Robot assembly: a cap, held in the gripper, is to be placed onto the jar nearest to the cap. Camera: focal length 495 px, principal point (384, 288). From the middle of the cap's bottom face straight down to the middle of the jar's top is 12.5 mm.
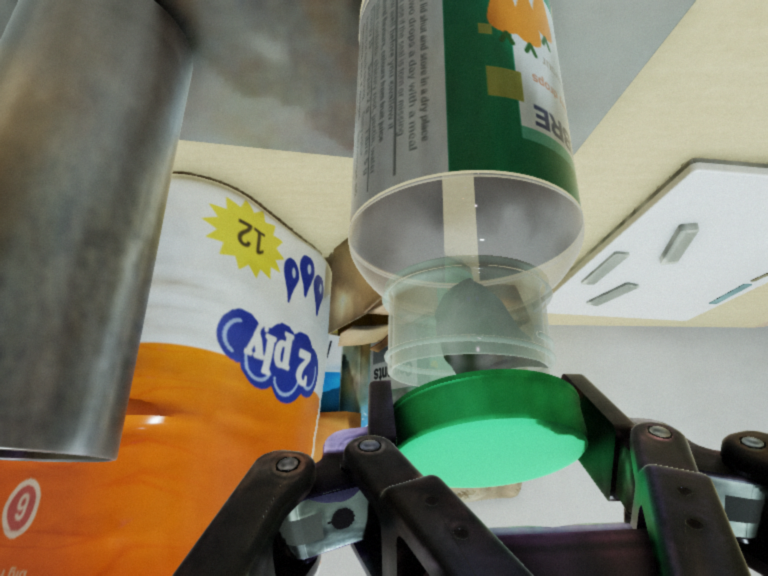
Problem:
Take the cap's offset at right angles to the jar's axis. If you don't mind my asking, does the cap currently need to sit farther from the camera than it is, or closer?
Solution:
closer

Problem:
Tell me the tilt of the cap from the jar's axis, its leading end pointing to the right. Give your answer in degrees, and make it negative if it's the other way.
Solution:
-6

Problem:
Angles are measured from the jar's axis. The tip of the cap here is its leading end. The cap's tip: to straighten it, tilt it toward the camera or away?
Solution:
Toward, by 15°.

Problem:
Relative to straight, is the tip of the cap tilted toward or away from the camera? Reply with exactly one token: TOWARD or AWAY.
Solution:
AWAY
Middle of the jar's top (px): (468, 374)
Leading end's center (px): (481, 415)
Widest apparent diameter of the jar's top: 166 px
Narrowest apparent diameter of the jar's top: 37 px
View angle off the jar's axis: 77°
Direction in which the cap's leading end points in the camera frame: [-0.04, -0.78, 0.62]
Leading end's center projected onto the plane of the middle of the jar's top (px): (479, 376)
